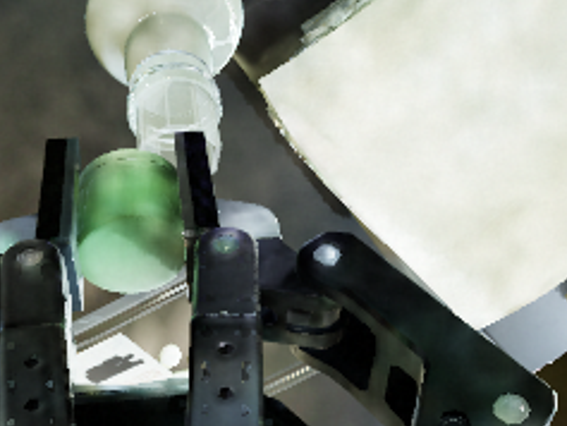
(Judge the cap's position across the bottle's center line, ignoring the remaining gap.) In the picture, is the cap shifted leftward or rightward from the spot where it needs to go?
It's shifted leftward.
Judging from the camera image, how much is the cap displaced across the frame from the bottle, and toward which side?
12 mm toward the left
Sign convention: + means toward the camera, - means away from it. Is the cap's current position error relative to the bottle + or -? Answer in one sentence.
The error is -.
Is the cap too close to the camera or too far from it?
Too far
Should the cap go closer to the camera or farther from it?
Closer
